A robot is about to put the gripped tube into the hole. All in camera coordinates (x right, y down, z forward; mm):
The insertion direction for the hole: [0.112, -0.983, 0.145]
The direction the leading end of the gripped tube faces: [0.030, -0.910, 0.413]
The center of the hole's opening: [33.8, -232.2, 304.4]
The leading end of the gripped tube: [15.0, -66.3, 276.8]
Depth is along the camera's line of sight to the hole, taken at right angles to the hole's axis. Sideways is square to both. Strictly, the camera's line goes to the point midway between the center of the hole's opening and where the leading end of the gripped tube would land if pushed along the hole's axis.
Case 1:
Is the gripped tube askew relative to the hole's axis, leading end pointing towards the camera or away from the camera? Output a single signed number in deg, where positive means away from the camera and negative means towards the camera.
16.0
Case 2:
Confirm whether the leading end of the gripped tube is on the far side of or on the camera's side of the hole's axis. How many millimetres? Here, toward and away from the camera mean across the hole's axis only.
3.1 mm to the camera's side
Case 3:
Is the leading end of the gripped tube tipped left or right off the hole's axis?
left
